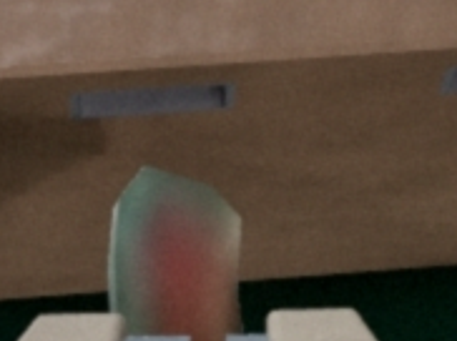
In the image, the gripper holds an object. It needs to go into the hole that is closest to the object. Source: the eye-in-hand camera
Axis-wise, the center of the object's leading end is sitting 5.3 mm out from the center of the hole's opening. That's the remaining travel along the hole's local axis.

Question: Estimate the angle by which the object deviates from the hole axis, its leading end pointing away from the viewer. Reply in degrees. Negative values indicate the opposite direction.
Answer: -0.7
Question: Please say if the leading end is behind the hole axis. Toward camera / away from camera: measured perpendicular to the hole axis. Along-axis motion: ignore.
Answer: No
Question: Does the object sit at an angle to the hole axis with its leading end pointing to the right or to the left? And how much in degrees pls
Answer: 1.2° right
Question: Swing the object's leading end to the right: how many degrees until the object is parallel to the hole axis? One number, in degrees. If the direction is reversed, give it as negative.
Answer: -1.2
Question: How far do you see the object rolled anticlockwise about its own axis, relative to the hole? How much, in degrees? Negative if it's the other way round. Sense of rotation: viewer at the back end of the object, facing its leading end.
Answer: -8.8
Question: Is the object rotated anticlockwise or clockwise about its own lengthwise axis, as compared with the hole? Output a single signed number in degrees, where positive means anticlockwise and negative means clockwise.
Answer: -8.8
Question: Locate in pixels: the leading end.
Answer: [165, 172]
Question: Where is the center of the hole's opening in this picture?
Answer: [152, 101]
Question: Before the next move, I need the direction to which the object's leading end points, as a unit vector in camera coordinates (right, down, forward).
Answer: [-0.09, -0.97, 0.23]
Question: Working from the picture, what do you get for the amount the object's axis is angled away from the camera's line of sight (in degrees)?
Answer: 68.1
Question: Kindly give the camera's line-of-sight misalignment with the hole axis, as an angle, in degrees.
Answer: 65.5
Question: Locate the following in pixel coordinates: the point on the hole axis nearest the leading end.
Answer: [161, 192]
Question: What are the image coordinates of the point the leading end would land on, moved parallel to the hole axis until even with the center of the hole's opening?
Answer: [156, 79]
